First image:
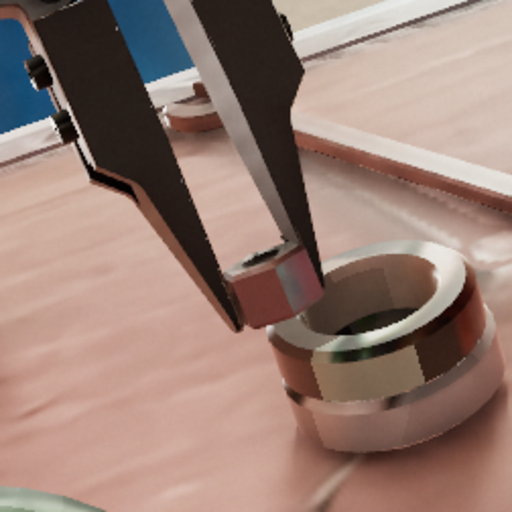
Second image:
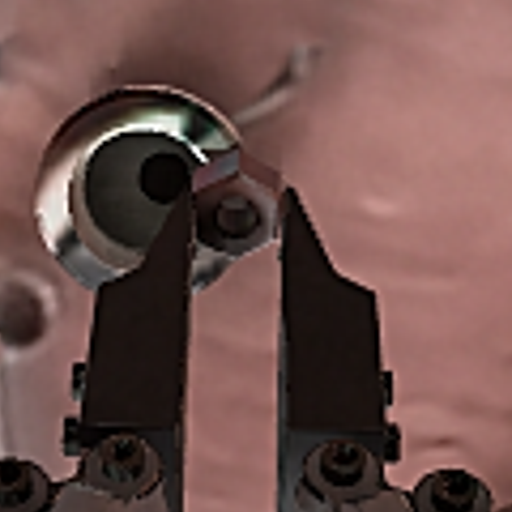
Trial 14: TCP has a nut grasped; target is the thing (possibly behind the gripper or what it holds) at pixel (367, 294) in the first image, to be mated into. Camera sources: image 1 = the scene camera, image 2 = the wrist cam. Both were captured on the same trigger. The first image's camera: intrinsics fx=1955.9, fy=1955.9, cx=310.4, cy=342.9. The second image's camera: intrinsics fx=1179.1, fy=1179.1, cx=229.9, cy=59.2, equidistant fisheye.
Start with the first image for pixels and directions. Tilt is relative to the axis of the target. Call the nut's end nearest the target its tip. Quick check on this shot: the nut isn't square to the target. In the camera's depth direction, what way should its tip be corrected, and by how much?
Away from the camera, 15.9°
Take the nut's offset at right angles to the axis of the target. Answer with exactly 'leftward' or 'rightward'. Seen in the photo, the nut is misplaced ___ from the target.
leftward
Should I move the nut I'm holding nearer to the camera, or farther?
I should move it farther.
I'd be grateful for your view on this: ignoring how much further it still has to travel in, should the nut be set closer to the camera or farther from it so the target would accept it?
farther
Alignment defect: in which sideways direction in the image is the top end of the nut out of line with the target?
Left
